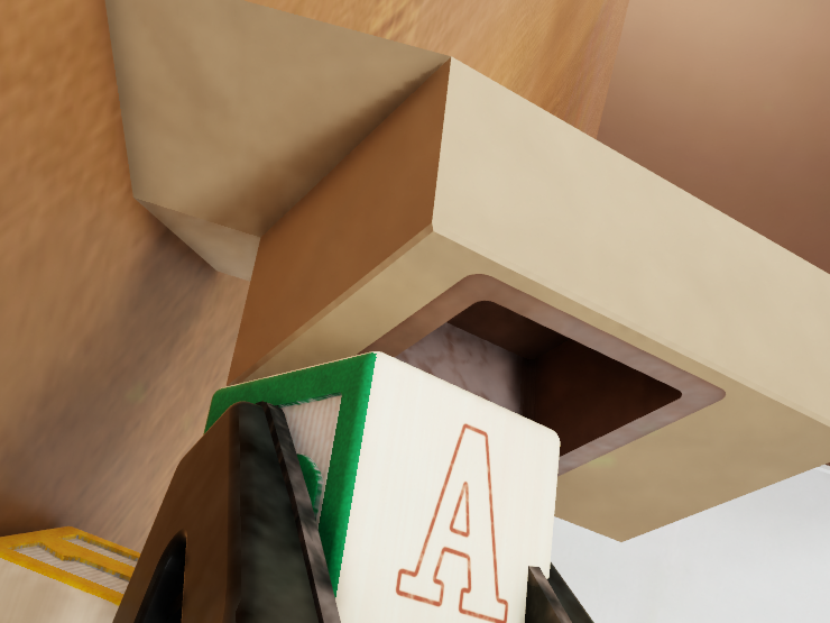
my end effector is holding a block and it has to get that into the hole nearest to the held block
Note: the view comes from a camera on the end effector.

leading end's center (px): (386, 408)
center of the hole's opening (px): (507, 395)
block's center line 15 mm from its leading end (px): (365, 537)
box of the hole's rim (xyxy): [337, 296, 688, 472]
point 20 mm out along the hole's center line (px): (499, 549)
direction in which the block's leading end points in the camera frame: [0.13, -0.87, 0.47]
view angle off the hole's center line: 61.4 deg
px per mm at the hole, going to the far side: 3.9
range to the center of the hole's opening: 14.5 cm
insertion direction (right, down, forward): [0.09, -0.78, 0.62]
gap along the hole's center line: 0.0073 m
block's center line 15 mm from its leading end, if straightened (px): (370, 531)
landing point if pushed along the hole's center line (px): (393, 354)

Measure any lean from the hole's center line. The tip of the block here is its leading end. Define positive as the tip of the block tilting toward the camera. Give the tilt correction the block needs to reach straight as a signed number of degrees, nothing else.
-10.5

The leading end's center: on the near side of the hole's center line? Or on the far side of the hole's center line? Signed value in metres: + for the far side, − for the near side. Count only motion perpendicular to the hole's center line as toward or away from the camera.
-0.0074

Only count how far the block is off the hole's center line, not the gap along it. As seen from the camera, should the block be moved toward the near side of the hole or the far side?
far

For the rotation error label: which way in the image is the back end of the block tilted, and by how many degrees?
Left, 2.1°

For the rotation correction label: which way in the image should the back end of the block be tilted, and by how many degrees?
Right, 2.1°

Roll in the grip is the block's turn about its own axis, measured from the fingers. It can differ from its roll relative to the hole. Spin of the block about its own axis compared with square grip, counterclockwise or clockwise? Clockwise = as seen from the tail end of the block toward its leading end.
clockwise

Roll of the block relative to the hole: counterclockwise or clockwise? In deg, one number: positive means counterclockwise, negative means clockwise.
-10.8
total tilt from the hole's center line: 10.7 deg
